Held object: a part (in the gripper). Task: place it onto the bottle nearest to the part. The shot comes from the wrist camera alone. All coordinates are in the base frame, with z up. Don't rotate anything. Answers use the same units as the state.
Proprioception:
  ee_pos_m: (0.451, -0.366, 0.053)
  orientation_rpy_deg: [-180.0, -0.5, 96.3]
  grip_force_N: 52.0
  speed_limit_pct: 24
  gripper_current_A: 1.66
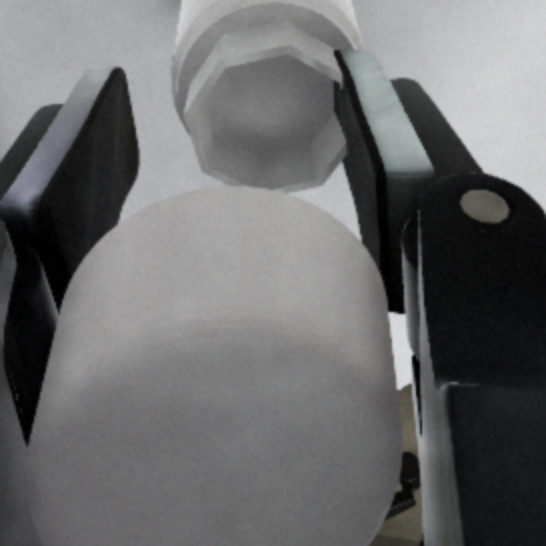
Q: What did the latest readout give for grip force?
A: 52.0 N
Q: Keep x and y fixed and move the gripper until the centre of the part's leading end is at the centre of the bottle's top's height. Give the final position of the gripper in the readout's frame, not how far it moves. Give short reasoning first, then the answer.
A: Now at (0.451, -0.366, 0.053)
Move by (0.000, 0.000, -0.034)
x: 0.451 + 0.000 = 0.451
y: -0.366 + 0.000 = -0.366
z: 0.053 - 0.034 = 0.019
So: (0.451, -0.366, 0.019)
